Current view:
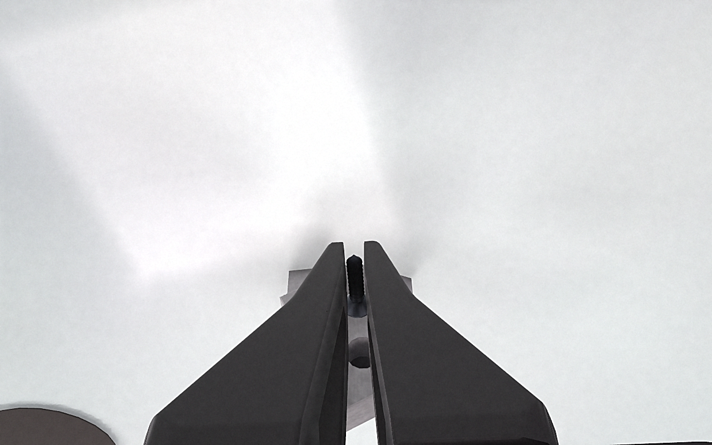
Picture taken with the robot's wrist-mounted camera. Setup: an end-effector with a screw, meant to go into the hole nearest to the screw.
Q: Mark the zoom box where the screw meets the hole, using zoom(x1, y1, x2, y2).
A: zoom(250, 220, 430, 400)
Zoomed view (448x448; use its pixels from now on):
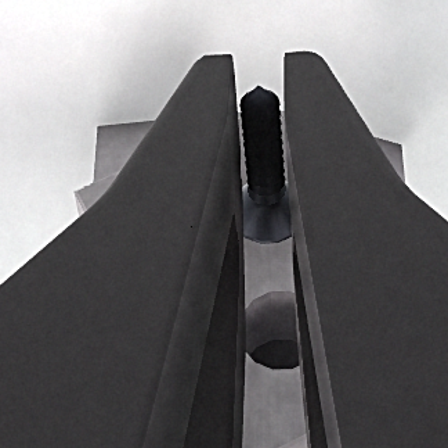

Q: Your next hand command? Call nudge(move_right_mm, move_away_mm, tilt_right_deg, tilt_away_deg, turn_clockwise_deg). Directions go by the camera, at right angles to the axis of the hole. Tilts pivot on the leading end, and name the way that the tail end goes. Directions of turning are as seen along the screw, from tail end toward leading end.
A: nudge(0.9, -4.2, 2, -6, 0)

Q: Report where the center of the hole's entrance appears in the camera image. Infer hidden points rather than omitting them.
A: [281, 329]

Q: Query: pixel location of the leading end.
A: [268, 212]

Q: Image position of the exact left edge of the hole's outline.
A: [237, 330]

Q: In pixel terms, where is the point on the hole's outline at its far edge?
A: [280, 290]

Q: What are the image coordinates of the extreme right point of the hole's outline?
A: [324, 328]

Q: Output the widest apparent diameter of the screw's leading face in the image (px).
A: 76

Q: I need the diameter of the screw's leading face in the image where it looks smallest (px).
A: 61

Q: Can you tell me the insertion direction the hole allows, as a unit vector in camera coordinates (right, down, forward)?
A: [0.02, 0.58, 0.81]

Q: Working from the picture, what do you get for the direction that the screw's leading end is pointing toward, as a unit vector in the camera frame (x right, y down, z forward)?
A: [0.05, 0.66, 0.75]

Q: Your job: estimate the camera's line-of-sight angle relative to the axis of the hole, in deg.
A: 25

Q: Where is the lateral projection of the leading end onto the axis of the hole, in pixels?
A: [279, 251]

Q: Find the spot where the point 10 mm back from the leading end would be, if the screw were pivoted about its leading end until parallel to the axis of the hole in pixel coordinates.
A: [267, 157]
